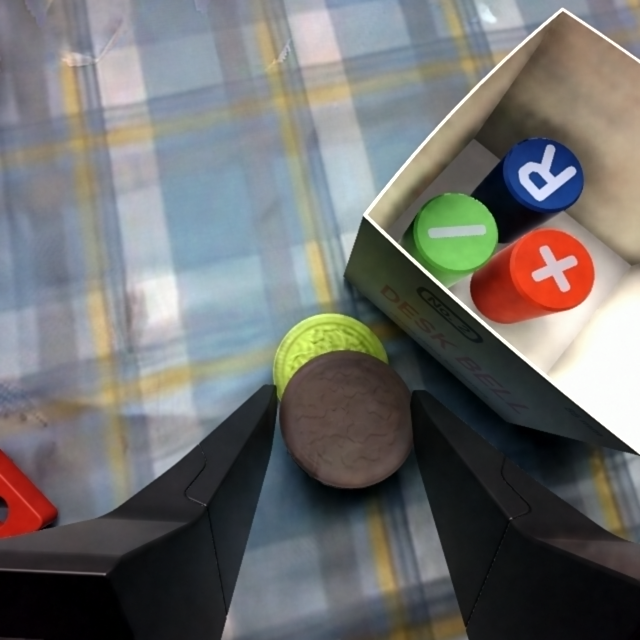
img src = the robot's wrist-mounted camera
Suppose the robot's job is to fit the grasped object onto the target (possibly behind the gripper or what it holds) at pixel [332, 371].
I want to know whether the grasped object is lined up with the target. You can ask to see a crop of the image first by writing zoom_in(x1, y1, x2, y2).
zoom_in(200, 270, 510, 580)
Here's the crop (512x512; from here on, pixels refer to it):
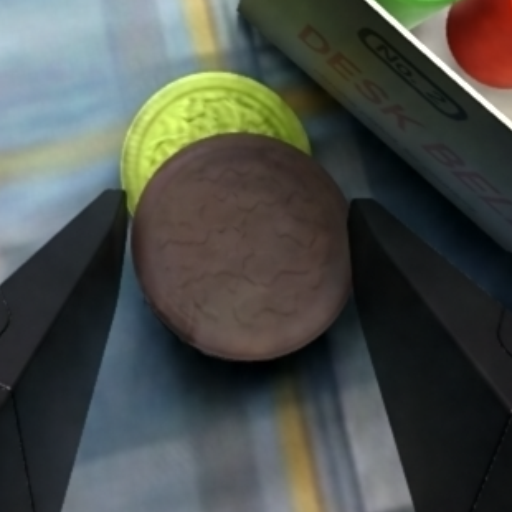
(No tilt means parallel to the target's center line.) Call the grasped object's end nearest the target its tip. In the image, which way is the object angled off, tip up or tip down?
Tip down
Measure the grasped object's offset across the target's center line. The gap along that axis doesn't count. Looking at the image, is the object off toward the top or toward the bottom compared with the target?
It's off toward the bottom of the image.
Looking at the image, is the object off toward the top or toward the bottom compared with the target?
It's off toward the bottom of the image.
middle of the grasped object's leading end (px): (242, 242)
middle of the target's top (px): (218, 167)
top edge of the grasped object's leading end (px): (238, 142)
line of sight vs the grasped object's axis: 15°
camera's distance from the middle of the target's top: 13.0 cm
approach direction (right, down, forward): [-0.02, 0.15, 0.99]
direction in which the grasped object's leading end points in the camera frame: [0.01, 0.51, 0.86]
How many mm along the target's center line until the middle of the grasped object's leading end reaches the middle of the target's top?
Unclear from nearly end-on: roughly 7 to 21 mm. A look from the side would help.
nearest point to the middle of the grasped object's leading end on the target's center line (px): (221, 167)
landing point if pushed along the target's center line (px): (237, 236)
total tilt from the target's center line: 22°
